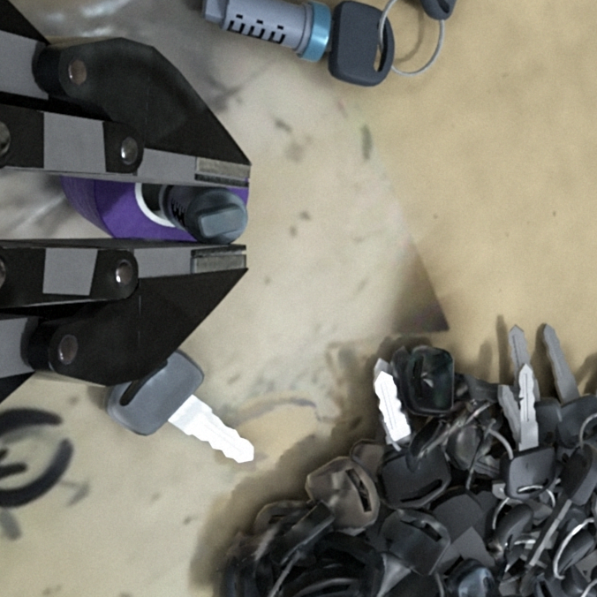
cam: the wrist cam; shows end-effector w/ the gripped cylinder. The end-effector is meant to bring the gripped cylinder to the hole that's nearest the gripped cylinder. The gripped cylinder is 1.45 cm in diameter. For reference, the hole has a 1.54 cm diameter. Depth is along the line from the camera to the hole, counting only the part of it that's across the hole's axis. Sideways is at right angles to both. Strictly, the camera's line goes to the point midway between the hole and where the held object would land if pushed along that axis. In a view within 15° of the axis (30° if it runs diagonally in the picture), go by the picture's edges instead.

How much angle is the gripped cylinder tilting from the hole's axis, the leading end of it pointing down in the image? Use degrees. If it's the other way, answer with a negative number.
-4
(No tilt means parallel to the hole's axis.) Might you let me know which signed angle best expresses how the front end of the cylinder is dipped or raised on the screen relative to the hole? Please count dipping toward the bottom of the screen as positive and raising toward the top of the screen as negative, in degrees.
-4°
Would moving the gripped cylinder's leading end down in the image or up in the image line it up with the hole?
up
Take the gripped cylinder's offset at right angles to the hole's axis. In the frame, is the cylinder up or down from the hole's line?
It's down from the line in the frame.
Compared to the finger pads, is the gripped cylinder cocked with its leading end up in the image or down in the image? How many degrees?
9° up
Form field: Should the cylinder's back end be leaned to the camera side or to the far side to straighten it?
The back end should be leaned 5° to the far side.
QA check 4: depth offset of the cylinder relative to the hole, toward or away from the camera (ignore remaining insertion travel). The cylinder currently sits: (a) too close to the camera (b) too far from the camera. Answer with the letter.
b
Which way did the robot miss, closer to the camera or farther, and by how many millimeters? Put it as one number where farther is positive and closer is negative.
+3.2 mm
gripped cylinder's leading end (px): (192, 198)
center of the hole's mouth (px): (176, 189)
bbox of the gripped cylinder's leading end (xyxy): [158, 168, 225, 229]
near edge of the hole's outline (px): (143, 176)
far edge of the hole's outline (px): (208, 201)
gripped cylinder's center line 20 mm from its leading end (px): (211, 213)
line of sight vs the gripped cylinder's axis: 14°
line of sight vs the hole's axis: 17°
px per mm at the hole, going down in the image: 4.3
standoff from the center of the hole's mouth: 2.9 mm
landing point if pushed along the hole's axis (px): (188, 197)
